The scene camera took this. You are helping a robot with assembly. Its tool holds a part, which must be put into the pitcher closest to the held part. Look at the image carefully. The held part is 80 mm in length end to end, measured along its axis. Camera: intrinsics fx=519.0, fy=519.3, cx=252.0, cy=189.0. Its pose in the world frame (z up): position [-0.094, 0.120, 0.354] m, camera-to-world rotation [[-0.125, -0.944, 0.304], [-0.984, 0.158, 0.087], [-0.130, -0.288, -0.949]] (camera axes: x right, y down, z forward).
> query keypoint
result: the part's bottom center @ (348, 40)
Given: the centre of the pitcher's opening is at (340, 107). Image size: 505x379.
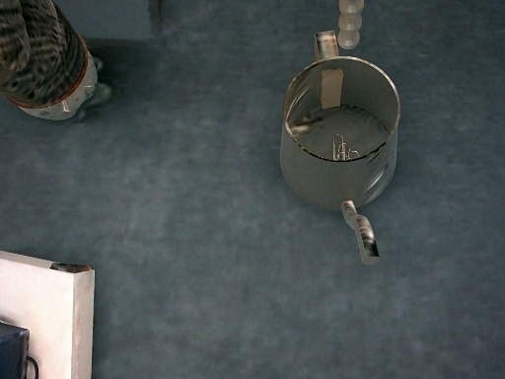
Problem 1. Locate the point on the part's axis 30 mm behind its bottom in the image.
(351, 9)

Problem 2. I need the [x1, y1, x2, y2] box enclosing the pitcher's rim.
[284, 58, 397, 160]

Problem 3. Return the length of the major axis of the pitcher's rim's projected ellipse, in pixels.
112 px

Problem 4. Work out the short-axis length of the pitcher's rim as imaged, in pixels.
101 px

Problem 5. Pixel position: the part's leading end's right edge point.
(359, 40)

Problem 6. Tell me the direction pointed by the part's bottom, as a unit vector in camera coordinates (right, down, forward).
[0.14, 0.18, 0.97]

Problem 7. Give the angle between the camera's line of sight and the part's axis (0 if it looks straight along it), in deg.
26.2 degrees

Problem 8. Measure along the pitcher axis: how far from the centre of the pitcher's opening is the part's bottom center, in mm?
27 mm

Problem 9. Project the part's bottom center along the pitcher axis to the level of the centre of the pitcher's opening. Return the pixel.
(346, 67)

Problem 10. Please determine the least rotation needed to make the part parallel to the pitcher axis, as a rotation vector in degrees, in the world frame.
[1, 6, 0]

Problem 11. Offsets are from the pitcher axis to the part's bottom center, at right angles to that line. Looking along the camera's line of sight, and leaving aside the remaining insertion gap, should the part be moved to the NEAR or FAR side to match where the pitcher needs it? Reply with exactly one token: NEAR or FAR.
NEAR

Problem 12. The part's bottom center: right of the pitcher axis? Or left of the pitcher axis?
right

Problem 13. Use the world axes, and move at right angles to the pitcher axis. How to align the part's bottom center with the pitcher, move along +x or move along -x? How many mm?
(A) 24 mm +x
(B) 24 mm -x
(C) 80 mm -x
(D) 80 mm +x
B

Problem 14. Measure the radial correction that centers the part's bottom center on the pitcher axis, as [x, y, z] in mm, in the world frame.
[-23.8, 7.4, 0.0]

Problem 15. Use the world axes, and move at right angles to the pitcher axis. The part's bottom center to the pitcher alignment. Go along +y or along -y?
+y

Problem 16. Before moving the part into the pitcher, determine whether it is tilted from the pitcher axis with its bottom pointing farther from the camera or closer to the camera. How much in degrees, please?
farther, 6.4 degrees
